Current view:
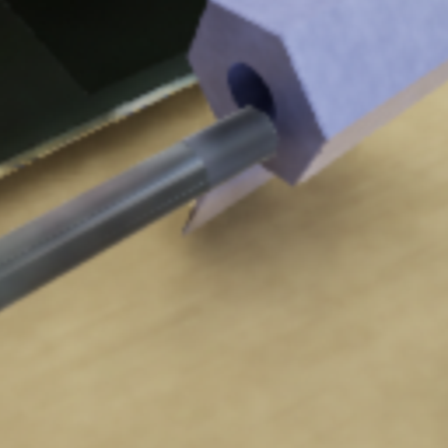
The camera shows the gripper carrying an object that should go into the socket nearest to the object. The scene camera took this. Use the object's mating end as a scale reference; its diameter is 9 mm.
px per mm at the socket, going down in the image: 6.0
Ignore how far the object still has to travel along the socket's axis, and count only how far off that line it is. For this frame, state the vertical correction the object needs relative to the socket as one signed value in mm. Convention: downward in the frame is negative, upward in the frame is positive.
+5.8 mm
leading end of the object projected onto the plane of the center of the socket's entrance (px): (273, 122)
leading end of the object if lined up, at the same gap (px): (239, 101)
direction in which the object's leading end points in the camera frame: [0.65, -0.38, 0.66]
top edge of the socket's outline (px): (232, 64)
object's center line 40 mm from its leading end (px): (55, 243)
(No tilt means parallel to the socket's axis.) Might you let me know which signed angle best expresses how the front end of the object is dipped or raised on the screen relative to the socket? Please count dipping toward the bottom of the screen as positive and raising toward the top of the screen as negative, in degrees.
+3°
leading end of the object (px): (262, 129)
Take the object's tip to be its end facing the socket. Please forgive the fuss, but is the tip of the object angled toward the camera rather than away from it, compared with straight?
No
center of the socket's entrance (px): (251, 95)
